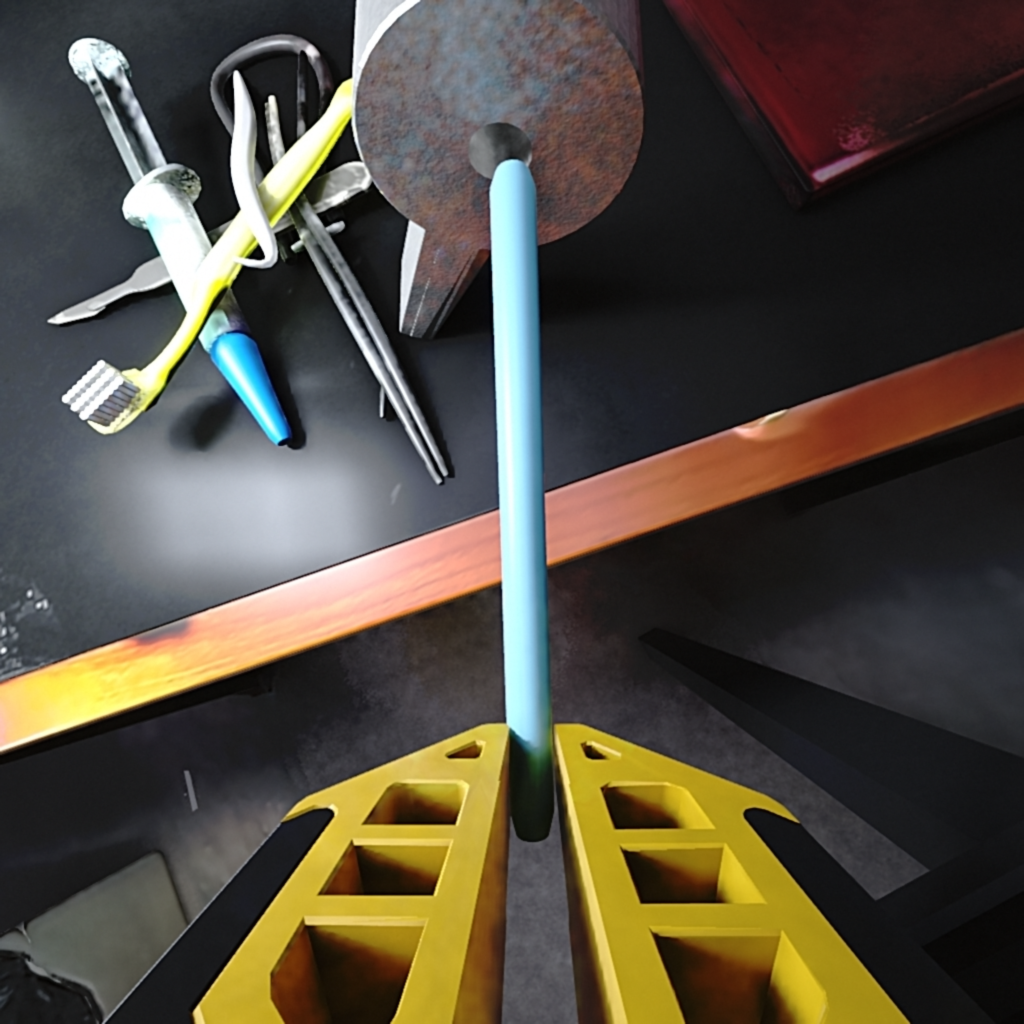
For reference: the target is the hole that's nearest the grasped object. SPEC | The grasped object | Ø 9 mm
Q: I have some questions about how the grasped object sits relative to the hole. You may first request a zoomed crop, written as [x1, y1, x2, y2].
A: [280, 0, 620, 340]
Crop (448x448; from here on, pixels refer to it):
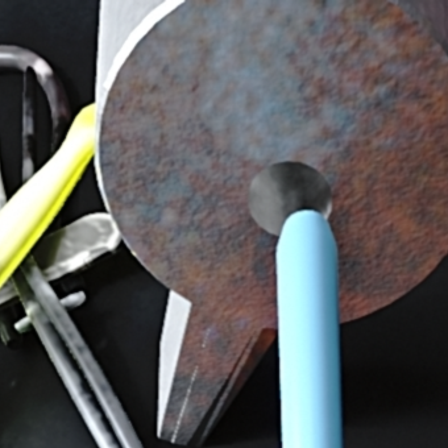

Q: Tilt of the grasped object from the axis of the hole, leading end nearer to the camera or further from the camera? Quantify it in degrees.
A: nearer, 4 deg

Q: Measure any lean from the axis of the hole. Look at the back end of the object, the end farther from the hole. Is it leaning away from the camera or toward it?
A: Away

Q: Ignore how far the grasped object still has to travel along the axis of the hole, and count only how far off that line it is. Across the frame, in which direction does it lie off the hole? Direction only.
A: right

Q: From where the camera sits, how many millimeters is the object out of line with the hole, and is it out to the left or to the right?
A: 2.5 mm, to the right

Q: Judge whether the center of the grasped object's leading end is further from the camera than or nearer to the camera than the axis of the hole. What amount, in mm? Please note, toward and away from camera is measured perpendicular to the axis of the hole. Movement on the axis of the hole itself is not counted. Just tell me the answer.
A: nearer, 3.3 mm

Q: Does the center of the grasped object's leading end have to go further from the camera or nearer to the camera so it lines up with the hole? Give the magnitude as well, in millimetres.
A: further, 3.3 mm

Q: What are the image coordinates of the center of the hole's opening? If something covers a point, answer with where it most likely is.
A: (290, 201)

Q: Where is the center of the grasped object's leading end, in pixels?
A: (306, 229)

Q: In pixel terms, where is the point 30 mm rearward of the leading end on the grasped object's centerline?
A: (312, 418)

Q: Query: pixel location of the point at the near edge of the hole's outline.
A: (289, 160)

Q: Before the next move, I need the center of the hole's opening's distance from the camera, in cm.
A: 12.6 cm

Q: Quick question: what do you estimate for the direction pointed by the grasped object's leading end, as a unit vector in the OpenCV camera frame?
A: [-0.03, -0.99, 0.10]

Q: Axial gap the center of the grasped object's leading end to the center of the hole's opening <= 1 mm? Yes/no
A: no

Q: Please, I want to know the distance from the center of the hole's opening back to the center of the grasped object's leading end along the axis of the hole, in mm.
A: 8.3 mm

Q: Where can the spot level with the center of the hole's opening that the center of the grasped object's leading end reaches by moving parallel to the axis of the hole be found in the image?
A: (306, 182)

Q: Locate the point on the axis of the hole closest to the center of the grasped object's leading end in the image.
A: (290, 247)
